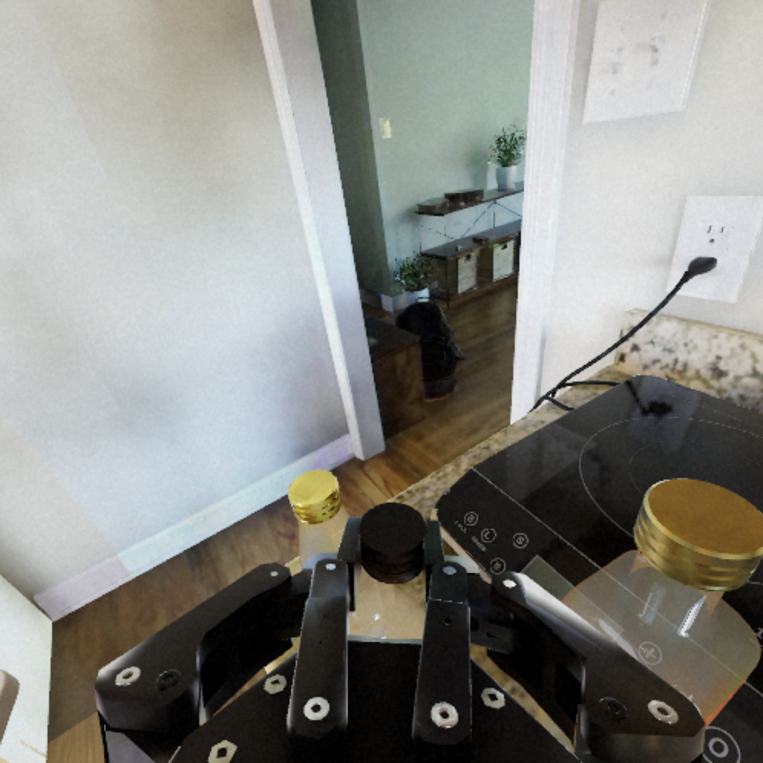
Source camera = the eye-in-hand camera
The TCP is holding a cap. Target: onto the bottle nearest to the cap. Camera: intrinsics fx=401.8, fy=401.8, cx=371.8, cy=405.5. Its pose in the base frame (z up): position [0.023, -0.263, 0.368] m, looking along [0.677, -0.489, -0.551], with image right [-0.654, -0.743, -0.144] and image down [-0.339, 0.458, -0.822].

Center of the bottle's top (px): (367, 584)
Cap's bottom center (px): (393, 554)
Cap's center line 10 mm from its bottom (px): (392, 539)
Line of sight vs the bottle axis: 33°
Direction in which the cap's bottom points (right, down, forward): [0.04, 0.84, 0.53]
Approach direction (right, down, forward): [0.14, 0.82, 0.55]
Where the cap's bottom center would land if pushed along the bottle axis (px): (399, 586)
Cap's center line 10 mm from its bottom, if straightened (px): (390, 540)

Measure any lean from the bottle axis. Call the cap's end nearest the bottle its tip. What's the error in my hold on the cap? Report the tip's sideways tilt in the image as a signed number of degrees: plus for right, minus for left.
-6°

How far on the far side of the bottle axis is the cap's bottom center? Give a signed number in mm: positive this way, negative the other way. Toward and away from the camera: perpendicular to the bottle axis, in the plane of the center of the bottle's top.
-5

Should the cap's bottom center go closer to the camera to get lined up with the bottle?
No

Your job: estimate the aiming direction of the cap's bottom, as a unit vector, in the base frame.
[0.05, 0.10, -0.99]

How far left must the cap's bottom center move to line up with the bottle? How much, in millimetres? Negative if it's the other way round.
15

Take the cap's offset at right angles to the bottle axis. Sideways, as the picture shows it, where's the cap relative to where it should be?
Too far right
